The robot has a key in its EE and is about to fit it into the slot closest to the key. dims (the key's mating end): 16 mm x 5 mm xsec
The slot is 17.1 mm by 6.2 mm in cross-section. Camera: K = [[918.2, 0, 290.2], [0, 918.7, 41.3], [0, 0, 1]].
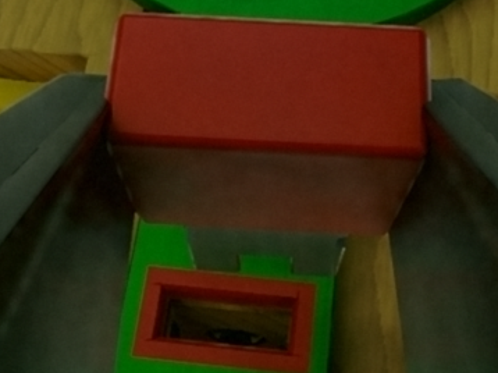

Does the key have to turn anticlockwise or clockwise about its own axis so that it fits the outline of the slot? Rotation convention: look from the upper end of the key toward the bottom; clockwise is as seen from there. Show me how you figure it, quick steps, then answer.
Across its bottom, its midline runs from (205, 256) to (327, 262)
Matched to the slot, that would run from (205, 253) to (327, 266)
So it's rolled about 3° anticlockwise
So: Clockwise

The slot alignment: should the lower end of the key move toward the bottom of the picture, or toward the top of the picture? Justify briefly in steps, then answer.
Bottom at (266, 259), slot at (225, 319)
Gap along the axis ≈ 16.3 mm
Pushed straight in, it lands at (268, 297)
Its miss has a component of 21.6 px toward the top of the picture
Scale that way ≈ 7.62 px/mm
Offset = 21.6 / 7.62 = 2.8 mm
So: Down

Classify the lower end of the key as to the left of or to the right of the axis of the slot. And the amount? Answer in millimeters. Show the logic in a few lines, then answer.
Bottom at (266, 259), slot at (225, 319)
Gap along the axis ≈ 16.3 mm
Pushed straight in, it lands at (268, 297)
Its miss has a component of 42.0 px to the right
Scale that way ≈ 7.56 px/mm
Offset = 42.0 / 7.56 = 5.6 mm
So: 5.6 mm right

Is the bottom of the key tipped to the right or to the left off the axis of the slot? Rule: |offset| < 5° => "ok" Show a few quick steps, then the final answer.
Bottom at (266, 259)
50 mm back along its center line: (269, 91)
If it were straight, that would be at (254, 43)
The difference has a component of 15.6 px to the right
At about 14.28 px/mm, that's 15.6 / 14.28 = 1.1 mm
Its upper end leans asin(1.1 / 50) = 1° that way, so its bottom points to the left
So: ok

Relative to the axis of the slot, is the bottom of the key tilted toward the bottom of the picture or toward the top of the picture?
Up

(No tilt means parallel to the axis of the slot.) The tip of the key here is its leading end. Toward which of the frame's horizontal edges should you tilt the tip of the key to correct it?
Toward the bottom edge

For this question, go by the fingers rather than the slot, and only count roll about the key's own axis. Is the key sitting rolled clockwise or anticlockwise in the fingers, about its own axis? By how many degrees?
2° clockwise

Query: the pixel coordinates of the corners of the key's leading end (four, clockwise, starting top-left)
(206, 242), (327, 248), (326, 277), (204, 271)

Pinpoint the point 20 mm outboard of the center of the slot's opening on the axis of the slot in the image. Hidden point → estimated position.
(216, 274)

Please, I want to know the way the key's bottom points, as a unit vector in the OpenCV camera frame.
[-0.03, 0.44, 0.90]

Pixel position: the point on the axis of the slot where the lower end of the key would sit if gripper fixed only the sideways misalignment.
(218, 283)
